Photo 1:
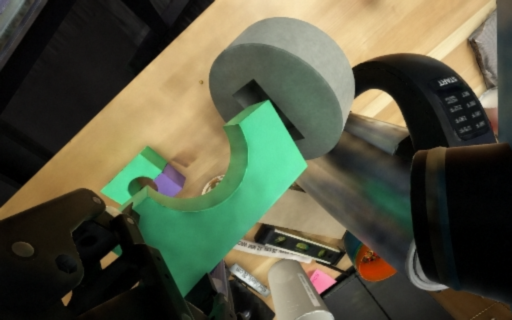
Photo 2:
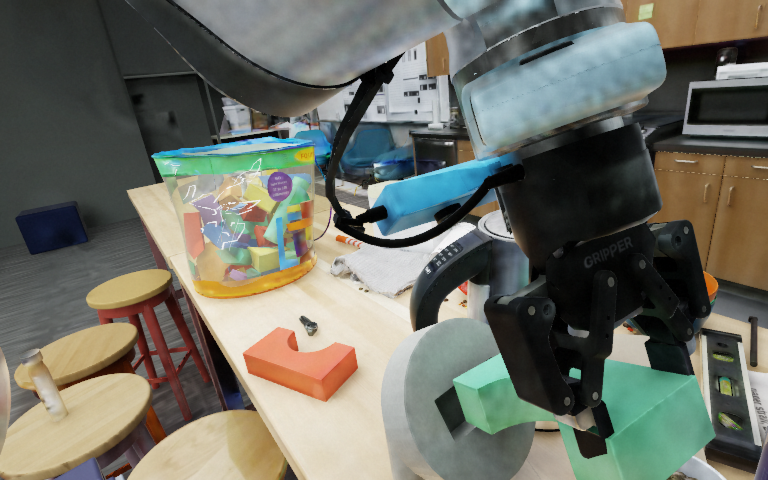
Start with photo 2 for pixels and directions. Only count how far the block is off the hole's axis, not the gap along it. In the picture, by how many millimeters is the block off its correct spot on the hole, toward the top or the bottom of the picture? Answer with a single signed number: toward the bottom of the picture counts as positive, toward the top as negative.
-12 mm
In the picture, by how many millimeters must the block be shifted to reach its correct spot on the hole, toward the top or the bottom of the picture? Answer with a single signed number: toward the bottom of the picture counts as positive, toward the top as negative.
+12 mm
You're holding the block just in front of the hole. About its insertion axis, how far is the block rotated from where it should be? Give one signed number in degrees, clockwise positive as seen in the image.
+3°
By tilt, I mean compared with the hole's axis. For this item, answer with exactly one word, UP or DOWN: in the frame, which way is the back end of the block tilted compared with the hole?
DOWN
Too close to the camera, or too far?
Too far.
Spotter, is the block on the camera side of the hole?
No
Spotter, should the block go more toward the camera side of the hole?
Yes
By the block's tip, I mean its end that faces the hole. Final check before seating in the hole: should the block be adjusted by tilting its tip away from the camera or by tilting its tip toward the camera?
It should be adjusted by tilting its tip 6° toward the camera.
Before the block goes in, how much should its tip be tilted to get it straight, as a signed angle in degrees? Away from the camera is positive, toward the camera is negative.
-6°
